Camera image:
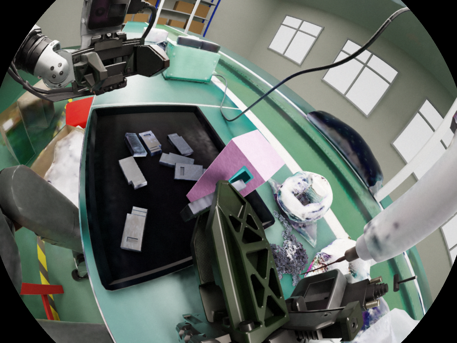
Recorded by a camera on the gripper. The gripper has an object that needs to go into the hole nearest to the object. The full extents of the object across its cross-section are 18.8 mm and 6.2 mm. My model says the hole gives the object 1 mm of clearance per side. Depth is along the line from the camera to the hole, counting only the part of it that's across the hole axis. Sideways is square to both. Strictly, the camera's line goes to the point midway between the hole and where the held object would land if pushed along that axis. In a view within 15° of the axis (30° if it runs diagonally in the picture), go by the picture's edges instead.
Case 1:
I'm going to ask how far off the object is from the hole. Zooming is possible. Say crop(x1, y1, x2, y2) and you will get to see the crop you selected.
crop(170, 150, 280, 260)
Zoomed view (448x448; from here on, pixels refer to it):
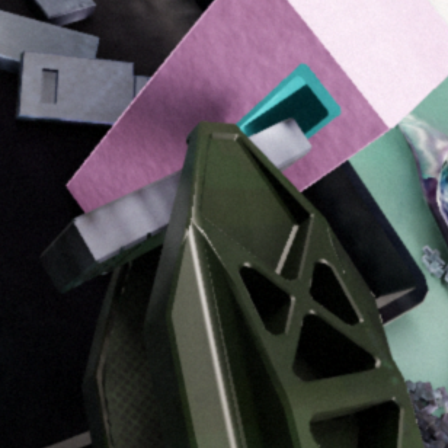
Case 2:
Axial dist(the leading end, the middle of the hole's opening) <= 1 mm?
No
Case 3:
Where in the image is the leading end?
(270, 158)
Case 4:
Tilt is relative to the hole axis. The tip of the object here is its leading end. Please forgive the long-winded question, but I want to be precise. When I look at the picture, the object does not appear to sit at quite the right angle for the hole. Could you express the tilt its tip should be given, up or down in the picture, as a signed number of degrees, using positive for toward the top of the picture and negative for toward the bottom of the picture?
+7°
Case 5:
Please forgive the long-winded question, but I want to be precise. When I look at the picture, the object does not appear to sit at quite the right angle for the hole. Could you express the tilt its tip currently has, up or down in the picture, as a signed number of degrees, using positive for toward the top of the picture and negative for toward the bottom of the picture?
-7°
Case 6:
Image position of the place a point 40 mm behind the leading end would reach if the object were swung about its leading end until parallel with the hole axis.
(90, 290)
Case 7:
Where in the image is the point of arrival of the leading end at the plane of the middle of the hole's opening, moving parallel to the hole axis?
(286, 145)
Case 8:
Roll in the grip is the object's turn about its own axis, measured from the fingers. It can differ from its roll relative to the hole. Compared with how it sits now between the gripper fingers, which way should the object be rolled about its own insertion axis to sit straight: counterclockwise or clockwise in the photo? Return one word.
counterclockwise
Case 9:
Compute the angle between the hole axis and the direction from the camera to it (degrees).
45 degrees
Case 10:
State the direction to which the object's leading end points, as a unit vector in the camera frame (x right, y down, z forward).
[0.68, -0.27, 0.69]
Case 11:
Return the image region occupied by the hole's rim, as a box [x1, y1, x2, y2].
[234, 73, 330, 168]
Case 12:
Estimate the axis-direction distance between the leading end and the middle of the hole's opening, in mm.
4.9 mm
